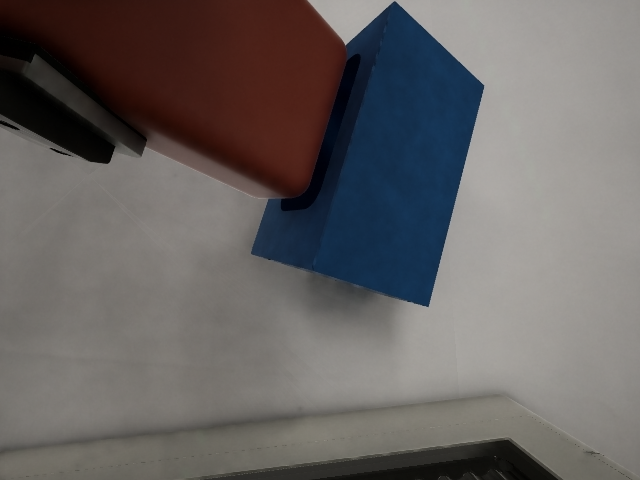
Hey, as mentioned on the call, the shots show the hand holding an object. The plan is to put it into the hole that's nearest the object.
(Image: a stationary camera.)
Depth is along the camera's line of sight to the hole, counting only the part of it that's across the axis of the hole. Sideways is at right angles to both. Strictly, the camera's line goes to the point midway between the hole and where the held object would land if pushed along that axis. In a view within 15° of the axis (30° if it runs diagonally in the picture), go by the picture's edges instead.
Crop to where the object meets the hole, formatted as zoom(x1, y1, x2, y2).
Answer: zoom(50, 0, 410, 360)
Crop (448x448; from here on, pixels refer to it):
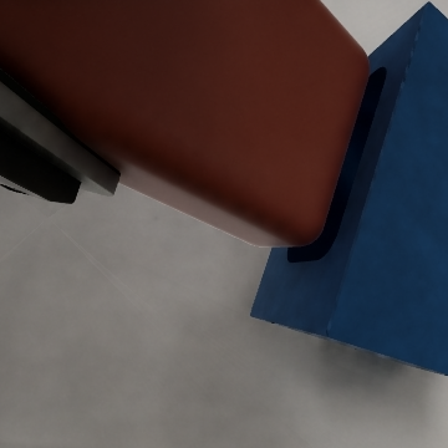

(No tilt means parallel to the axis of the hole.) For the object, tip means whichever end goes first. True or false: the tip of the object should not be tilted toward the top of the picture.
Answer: False

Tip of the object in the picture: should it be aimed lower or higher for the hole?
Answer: higher

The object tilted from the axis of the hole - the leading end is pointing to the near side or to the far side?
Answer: Far side

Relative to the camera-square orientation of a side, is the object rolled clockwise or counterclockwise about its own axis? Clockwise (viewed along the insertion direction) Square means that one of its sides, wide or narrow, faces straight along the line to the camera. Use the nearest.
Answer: Counterclockwise

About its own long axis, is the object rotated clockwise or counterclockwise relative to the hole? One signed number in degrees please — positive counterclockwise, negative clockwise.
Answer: 1

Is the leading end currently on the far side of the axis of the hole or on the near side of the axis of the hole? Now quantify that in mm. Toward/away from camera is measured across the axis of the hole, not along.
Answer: 5.1 mm to the near side

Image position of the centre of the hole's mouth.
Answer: [332, 169]

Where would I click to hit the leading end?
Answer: [319, 162]

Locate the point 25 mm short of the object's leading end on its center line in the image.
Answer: [257, 115]

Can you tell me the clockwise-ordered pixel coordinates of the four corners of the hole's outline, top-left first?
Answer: [334, 104], [392, 56], [329, 258], [282, 264]

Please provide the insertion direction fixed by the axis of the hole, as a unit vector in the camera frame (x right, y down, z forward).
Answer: [0.82, 0.31, 0.47]

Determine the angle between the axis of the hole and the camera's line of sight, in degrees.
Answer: 70

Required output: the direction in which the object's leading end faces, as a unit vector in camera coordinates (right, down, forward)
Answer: [0.68, 0.30, 0.67]

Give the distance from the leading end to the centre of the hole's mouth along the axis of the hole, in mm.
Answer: 6.9

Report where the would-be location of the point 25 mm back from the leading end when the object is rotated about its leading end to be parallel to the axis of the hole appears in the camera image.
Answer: [248, 121]

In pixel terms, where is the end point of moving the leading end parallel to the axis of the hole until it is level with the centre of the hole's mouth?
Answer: [337, 172]

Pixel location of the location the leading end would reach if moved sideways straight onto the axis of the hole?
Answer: [315, 160]
